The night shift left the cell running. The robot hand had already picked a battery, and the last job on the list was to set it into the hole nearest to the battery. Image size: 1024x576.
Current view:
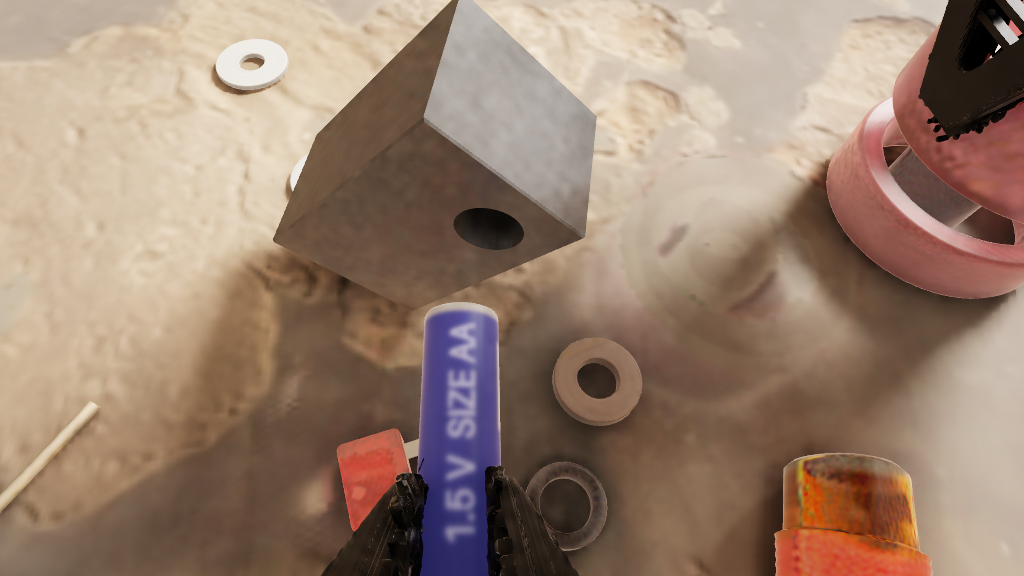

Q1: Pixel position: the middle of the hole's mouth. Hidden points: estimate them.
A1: (488, 230)

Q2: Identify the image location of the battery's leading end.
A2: (461, 310)

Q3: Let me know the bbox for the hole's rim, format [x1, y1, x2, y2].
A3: [453, 207, 523, 249]

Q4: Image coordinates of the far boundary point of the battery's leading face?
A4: (459, 324)

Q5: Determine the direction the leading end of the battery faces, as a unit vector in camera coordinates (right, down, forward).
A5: [-0.03, -0.88, 0.47]

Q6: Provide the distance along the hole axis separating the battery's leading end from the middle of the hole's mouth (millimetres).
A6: 19.5

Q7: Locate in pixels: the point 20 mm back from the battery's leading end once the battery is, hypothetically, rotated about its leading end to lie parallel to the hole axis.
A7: (442, 403)

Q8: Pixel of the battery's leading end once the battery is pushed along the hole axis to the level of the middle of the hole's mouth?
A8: (477, 233)

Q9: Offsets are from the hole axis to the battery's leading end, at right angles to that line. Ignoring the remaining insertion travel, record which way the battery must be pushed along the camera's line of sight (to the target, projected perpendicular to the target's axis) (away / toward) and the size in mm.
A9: Toward, 2.1 mm

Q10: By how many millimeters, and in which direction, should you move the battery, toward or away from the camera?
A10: 2.1 mm toward the camera

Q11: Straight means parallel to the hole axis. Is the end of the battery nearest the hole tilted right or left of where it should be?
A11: left

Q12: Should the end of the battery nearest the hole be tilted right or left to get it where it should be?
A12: right
